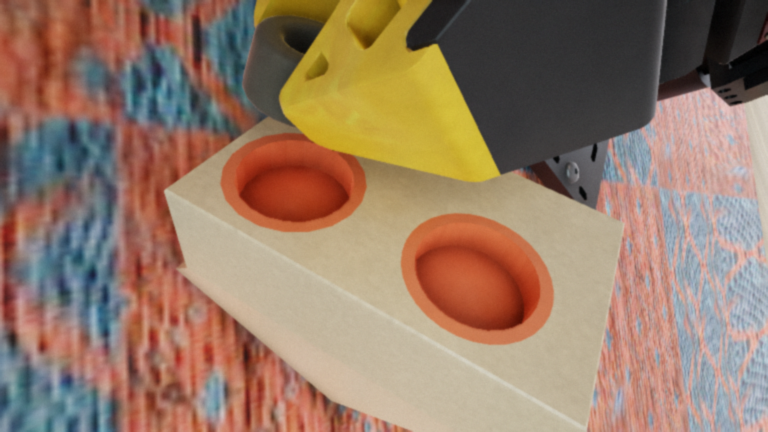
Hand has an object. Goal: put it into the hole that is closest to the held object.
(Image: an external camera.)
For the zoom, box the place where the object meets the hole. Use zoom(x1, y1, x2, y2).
zoom(100, 0, 430, 330)
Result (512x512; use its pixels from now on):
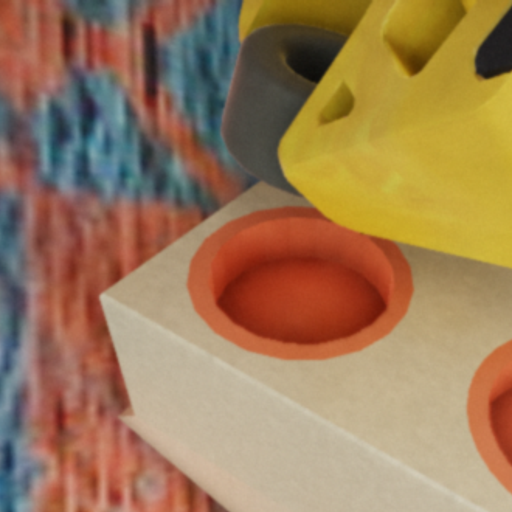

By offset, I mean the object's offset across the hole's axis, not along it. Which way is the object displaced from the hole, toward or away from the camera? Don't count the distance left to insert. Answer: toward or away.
away

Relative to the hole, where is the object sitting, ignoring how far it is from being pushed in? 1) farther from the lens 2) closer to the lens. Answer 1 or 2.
1

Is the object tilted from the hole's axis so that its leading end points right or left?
left

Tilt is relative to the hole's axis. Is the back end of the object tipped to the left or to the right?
right

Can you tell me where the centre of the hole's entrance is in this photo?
[304, 275]

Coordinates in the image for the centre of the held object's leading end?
[309, 151]

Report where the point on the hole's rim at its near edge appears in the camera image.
[302, 344]

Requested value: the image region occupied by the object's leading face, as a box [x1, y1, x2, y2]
[220, 103, 391, 206]

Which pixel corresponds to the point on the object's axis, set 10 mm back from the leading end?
[323, 90]

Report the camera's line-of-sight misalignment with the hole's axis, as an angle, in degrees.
46°

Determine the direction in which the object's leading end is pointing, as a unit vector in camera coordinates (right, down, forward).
[-0.33, 0.66, 0.67]

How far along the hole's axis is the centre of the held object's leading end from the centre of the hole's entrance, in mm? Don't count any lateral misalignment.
12.3 mm

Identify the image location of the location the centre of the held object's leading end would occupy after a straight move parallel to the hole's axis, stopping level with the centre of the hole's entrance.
[308, 217]

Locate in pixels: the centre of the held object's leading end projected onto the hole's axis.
[305, 208]
